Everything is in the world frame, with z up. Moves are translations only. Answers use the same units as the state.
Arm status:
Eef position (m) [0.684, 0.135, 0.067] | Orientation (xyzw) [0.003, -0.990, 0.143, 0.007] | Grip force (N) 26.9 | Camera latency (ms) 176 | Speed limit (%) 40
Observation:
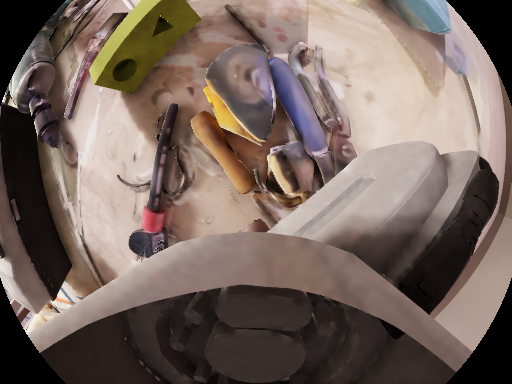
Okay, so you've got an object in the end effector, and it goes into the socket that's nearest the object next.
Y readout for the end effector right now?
0.135

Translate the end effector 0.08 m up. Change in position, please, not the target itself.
[0.000, 0.000, 0.080]
